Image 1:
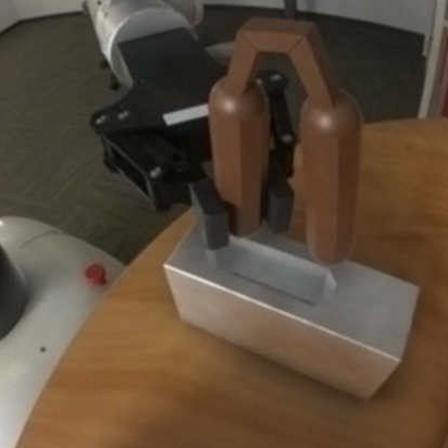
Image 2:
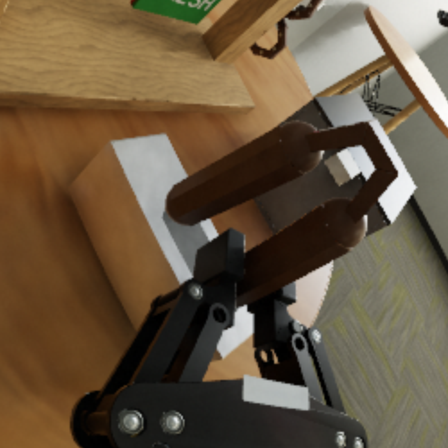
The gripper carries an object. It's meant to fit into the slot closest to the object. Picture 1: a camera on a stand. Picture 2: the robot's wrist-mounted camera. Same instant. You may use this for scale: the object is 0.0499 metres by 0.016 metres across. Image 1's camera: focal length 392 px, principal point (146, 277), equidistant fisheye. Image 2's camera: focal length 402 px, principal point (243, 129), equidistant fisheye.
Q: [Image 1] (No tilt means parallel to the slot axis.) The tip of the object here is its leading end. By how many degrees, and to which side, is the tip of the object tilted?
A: 2° to the right
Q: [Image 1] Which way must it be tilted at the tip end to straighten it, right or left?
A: left
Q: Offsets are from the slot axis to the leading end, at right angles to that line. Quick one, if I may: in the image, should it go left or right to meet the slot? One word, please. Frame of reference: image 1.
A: left
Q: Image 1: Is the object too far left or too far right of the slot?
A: right
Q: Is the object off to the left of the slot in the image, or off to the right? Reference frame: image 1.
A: It's off to the right.
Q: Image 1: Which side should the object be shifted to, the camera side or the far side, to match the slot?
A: The camera side, 6.4 mm.
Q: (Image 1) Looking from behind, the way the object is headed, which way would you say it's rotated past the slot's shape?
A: Counterclockwise.
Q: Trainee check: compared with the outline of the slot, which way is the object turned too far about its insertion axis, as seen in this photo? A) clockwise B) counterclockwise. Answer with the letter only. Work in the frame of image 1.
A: B
